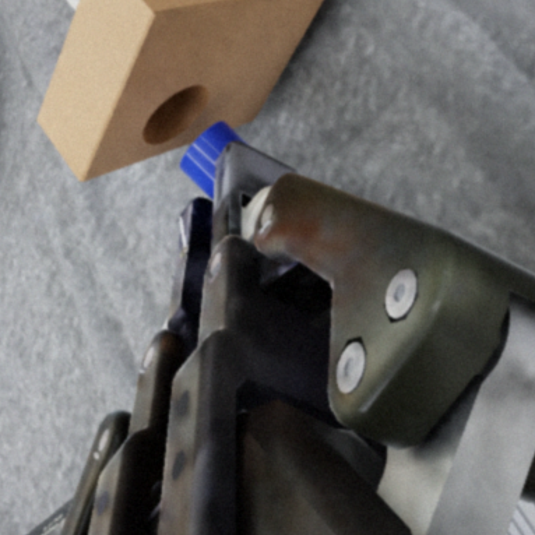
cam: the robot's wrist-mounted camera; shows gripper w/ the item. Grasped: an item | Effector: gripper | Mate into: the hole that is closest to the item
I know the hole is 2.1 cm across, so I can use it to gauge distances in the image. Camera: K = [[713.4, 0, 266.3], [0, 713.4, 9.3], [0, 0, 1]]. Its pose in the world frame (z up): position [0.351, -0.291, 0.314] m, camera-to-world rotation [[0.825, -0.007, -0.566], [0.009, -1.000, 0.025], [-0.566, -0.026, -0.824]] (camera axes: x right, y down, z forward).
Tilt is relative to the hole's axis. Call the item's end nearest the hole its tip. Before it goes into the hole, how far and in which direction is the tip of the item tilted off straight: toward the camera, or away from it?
8.2° toward the camera

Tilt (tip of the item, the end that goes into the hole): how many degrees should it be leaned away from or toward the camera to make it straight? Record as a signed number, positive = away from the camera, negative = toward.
8.2°

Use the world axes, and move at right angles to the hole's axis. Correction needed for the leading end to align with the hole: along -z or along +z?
+z

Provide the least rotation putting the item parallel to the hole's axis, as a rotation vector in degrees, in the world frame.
[-6, -8, 0]

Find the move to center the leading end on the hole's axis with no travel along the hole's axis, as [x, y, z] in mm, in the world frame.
[2.5, 3.1, 6.2]

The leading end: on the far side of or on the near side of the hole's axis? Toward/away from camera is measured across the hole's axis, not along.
Far side

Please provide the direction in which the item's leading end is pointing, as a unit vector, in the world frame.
[-0.77, 0.62, 0.18]

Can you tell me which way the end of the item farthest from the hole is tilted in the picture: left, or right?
Right

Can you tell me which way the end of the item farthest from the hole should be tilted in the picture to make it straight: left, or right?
Left

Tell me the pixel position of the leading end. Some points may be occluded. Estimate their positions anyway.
(202, 144)

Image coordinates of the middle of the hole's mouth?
(176, 115)

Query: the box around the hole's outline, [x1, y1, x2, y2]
[142, 85, 209, 144]

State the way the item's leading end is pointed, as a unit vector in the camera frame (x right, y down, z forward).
[-0.73, -0.61, 0.30]

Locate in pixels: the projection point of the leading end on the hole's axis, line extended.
(194, 136)

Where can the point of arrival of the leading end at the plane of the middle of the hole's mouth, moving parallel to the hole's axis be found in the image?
(185, 123)
